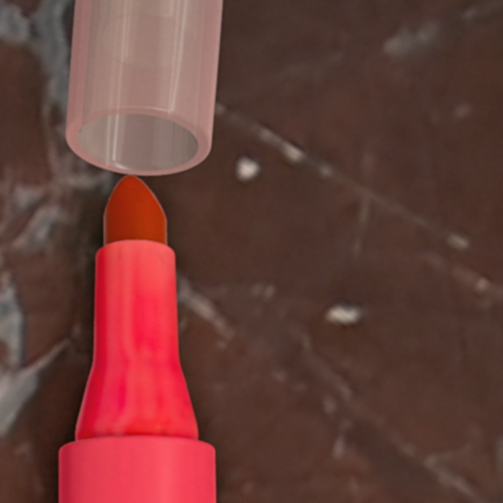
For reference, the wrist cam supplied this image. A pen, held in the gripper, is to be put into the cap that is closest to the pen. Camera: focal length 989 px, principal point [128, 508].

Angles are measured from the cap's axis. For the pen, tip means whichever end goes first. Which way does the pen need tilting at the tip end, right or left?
Right
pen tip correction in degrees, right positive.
5
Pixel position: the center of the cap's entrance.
[137, 144]
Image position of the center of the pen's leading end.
[134, 184]
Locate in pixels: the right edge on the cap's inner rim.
[195, 149]
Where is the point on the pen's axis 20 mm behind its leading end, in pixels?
[136, 385]
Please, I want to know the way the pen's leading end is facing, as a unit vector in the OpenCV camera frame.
[-0.01, -0.99, 0.11]
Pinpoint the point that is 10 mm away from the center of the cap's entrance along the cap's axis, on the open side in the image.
[130, 242]
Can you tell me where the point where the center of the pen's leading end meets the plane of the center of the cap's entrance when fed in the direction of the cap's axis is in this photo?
[138, 144]
